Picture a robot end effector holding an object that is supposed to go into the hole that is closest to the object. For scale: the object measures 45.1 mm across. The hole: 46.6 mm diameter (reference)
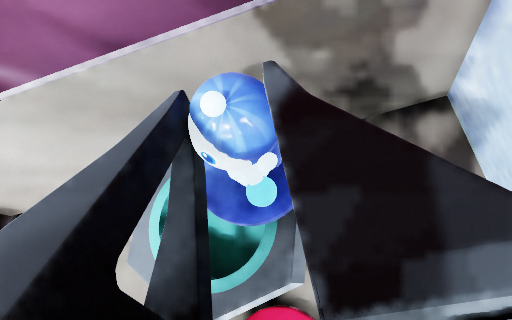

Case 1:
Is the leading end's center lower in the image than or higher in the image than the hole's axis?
higher

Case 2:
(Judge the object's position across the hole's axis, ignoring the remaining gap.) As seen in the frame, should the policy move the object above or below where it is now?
Below
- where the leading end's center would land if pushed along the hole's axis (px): [258, 175]

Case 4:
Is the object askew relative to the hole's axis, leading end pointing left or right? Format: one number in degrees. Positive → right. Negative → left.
-5
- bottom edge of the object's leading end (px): [251, 226]
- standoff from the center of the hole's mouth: 10.9 mm

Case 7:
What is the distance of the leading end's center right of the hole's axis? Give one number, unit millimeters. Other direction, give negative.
20.7
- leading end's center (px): [251, 166]
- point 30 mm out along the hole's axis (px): [174, 203]
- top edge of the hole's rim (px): [212, 165]
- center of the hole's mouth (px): [210, 219]
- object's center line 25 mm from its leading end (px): [235, 143]
